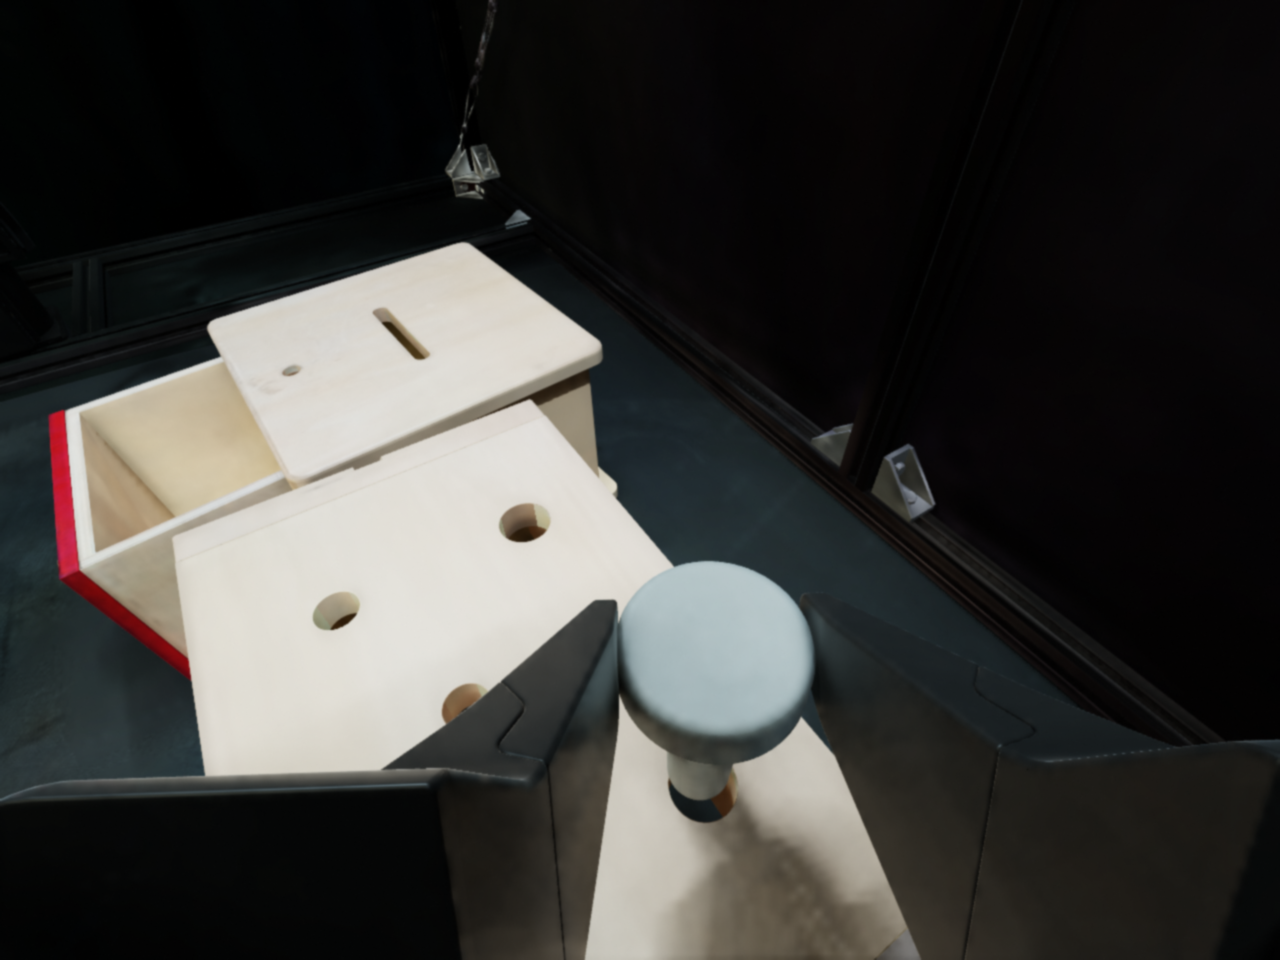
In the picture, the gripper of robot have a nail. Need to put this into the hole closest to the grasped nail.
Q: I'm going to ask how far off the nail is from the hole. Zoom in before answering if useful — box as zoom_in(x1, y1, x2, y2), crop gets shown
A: zoom_in(630, 620, 860, 850)
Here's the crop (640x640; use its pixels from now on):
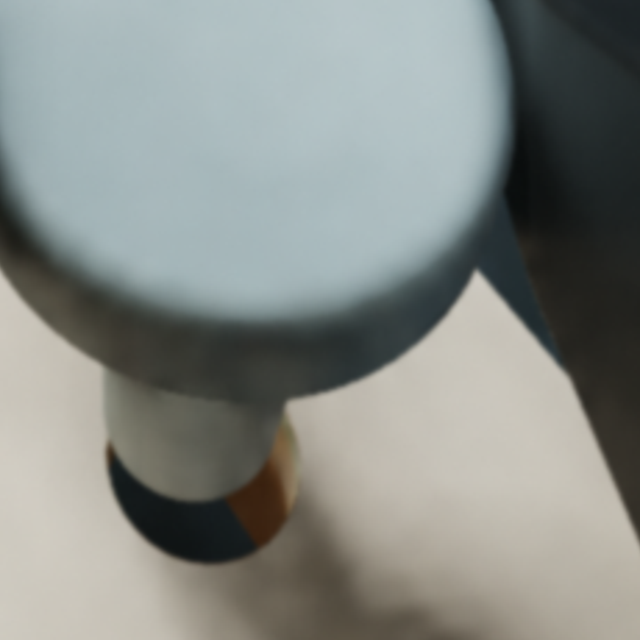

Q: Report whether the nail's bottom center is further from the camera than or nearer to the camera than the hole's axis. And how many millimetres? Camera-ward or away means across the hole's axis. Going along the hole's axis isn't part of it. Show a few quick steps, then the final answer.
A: Bottom at x=190, y=410, hole at x=203, y=457
Gap along the axis ≈ 5.3 mm
Pushed straight in, it lands at x=186, y=433
Its miss has a component of 19.6 px further from the camera
Scale that way ≈ 12.6 px/mm
Offset = 19.6 / 12.6 = 1.6 mm
Answer: Further, 1.6 mm

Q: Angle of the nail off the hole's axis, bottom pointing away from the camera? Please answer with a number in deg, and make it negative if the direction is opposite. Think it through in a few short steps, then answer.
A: Bottom at x=190, y=410
50 mm back along its center line: x=230, y=91
If it were straight, that would be at x=235, y=106
The difference has a component of 13.1 px further from the camera
At about 15.01 px/mm, that's 13.1 / 15.01 = 0.9 mm
Its top leans asin(0.9 / 50) = 1° that way, so its bottom points nearer to the camera
Answer: -1

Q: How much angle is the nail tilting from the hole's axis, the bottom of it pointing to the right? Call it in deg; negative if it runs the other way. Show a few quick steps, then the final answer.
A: Bottom at x=190, y=410
50 mm back along its center line: x=230, y=91
If it were straight, that would be at x=235, y=106
The difference has a component of 6.7 px to the left
At about 16.84 px/mm, that's 6.7 / 16.84 = 0.4 mm
Its top leans asin(0.4 / 50) = 0° that way
Answer: 0

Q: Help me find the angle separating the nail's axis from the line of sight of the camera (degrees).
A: 21 degrees

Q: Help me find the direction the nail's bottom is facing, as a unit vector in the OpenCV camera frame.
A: [0.02, 0.71, 0.70]
